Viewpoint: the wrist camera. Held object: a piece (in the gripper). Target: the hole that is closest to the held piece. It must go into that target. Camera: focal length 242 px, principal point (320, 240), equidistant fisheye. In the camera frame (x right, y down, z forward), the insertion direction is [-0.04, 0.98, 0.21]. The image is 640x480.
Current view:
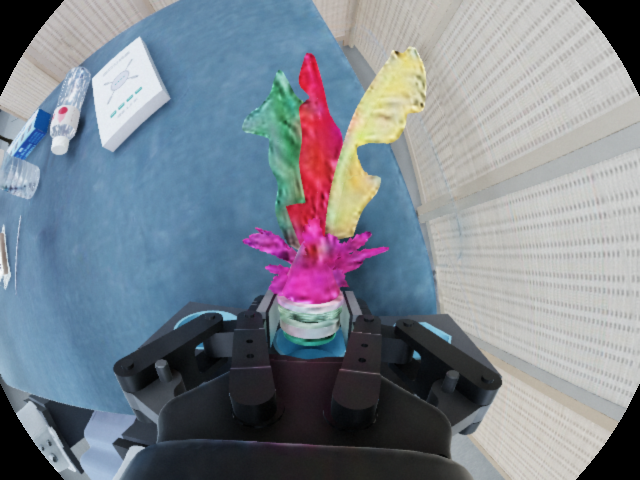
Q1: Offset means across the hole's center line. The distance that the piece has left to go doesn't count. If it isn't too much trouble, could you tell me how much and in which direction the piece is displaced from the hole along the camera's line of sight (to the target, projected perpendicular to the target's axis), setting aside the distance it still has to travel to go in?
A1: 3.5 mm away from the camera
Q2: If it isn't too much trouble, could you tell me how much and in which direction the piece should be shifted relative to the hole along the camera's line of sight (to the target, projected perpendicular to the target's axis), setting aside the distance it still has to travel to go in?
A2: 3.5 mm toward the camera
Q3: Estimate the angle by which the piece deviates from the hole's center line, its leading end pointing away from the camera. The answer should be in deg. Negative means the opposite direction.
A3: -4
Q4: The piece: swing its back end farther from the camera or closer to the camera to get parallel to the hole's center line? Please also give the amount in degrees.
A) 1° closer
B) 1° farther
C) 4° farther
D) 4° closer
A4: D
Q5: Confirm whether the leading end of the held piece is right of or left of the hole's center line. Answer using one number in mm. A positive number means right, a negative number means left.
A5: -2.1
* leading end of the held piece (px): (309, 332)
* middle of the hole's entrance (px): (312, 339)
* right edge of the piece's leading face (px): (335, 332)
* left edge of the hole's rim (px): (276, 337)
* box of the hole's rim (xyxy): [276, 321, 348, 362]
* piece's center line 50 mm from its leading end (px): (311, 258)
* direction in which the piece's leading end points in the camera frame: [-0.04, 0.99, 0.14]
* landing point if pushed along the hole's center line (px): (309, 336)
